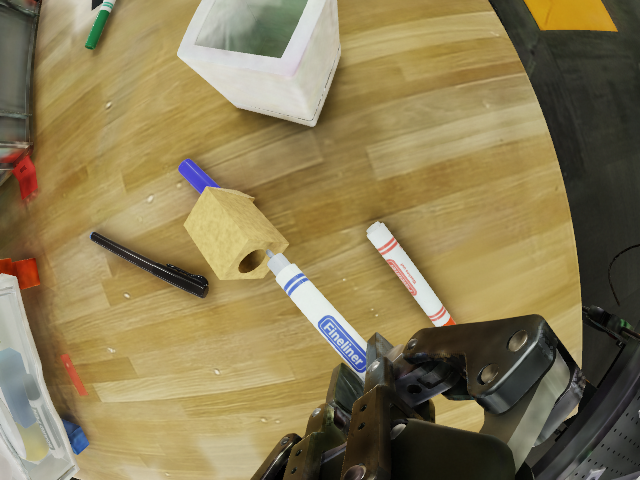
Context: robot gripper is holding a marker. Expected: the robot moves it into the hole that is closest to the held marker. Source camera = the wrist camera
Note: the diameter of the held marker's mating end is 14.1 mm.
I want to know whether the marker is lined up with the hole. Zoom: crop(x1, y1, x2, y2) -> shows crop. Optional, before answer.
crop(220, 210, 350, 340)
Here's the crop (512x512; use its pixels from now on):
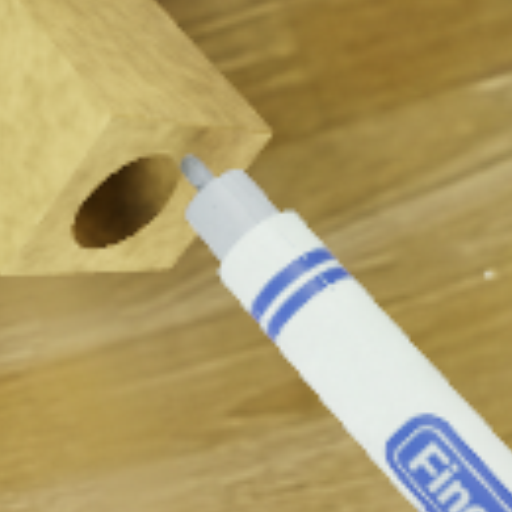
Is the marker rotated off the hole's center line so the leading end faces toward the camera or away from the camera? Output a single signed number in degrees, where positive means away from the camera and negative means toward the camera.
-4
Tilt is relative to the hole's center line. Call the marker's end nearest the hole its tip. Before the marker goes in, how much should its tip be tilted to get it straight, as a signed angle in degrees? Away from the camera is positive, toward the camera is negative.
+4°
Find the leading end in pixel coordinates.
(184, 158)
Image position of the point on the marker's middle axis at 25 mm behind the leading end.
(289, 282)
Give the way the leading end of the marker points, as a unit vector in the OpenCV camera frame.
[-0.65, -0.68, 0.33]
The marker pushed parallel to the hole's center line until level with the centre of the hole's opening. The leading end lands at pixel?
(180, 153)
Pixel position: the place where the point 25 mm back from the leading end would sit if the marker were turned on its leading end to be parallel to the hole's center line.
(288, 278)
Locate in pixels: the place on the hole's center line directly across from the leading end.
(130, 207)
